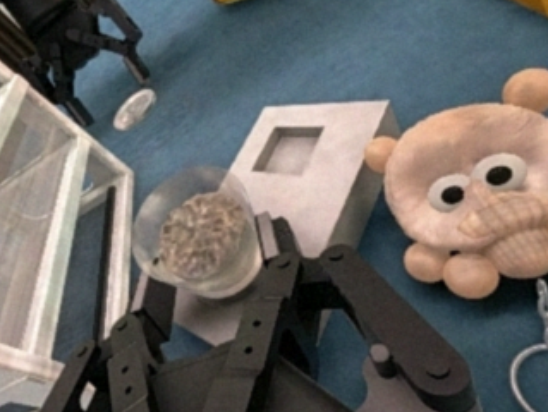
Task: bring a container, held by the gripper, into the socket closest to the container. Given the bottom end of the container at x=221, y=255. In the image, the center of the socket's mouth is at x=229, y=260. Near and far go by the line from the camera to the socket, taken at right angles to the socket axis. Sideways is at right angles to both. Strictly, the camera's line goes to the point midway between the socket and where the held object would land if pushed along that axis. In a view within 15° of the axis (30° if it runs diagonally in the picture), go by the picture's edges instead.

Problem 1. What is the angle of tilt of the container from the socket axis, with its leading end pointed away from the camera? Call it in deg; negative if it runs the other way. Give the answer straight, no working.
9
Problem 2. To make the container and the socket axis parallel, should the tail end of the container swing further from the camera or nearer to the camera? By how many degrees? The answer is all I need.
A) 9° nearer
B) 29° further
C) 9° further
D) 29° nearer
C
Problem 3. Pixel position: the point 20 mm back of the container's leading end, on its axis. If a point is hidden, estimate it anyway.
x=205, y=238
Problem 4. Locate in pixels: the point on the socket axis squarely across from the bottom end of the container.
x=222, y=254
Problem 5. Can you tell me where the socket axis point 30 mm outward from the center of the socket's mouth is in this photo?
x=197, y=234
